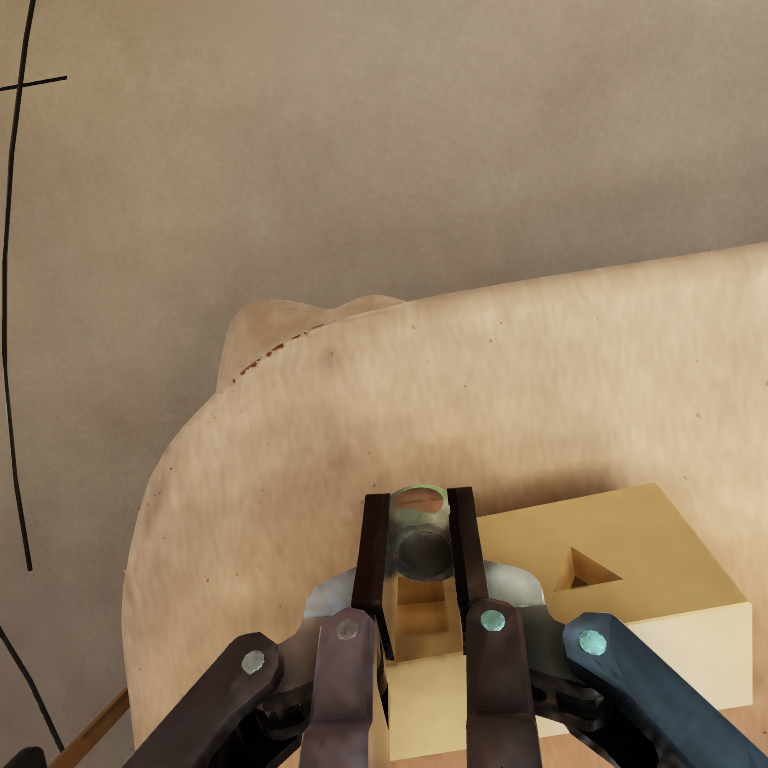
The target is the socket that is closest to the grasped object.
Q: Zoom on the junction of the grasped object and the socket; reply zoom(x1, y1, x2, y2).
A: zoom(340, 480, 570, 710)
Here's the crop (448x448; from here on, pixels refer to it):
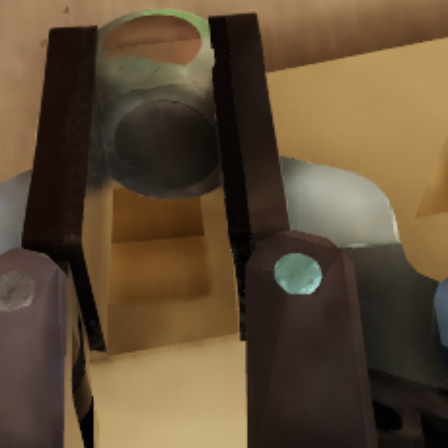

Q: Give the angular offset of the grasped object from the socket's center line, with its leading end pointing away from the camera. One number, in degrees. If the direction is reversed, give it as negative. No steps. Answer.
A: -1

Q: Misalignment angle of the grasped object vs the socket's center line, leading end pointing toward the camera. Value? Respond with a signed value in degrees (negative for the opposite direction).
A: 1

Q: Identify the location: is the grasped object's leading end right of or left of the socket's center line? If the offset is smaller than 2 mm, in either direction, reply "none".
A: Right

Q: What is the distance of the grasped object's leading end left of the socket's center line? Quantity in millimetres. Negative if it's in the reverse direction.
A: -9.6

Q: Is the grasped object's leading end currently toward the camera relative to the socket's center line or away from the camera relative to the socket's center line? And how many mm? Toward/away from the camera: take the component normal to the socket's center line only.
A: Toward, 2.1 mm

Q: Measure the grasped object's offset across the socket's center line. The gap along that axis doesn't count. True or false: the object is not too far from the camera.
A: True
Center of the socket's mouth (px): (131, 241)
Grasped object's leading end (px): (175, 155)
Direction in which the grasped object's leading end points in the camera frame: [0.22, 0.90, 0.37]
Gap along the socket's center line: 14.4 mm
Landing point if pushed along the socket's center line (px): (196, 232)
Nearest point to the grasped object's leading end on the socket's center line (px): (108, 165)
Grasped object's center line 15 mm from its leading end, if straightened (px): (152, 70)
